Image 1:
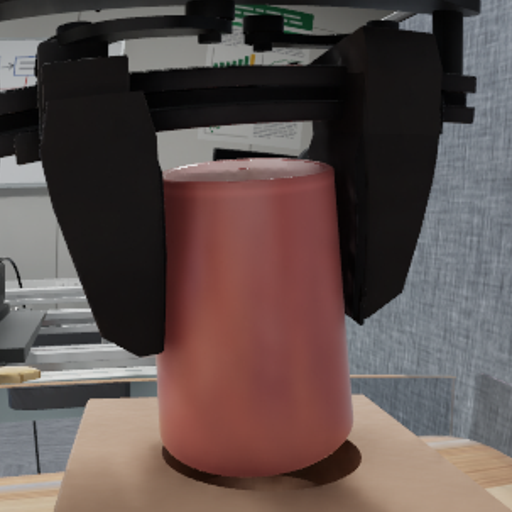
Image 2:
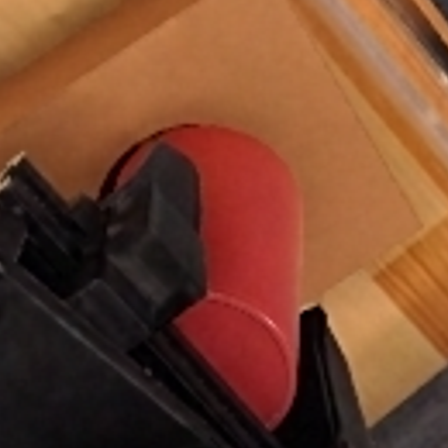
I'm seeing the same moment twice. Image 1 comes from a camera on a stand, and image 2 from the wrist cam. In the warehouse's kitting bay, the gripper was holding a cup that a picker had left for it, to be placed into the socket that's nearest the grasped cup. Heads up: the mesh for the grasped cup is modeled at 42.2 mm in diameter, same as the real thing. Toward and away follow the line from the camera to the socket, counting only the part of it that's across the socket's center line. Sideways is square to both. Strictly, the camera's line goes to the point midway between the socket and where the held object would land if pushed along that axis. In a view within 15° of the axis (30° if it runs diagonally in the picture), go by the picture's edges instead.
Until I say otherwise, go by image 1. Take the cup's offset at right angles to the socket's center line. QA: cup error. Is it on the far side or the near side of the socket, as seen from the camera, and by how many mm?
Far side, 3.5 mm
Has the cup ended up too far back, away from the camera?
Yes
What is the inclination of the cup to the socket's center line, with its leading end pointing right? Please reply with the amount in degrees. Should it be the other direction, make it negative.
5
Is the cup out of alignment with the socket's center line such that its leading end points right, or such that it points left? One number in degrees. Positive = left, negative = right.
-5
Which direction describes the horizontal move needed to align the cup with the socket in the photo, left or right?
Right
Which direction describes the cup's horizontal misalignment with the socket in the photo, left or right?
Left
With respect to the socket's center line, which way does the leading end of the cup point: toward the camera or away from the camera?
Away
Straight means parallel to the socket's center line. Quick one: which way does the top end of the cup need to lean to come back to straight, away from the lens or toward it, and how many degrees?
Away from the lens, 14°
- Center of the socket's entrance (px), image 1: (261, 449)
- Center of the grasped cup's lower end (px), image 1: (256, 418)
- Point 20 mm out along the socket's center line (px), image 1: (265, 357)
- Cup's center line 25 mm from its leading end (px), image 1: (249, 310)
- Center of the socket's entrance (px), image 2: (188, 211)
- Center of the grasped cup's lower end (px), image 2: (206, 212)
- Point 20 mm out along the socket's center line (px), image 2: (210, 259)
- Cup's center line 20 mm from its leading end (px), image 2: (204, 263)
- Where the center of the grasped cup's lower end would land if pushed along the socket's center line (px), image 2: (200, 199)
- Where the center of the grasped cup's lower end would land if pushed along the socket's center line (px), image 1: (255, 443)
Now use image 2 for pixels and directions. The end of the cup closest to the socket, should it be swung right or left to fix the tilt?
It should be swung left.
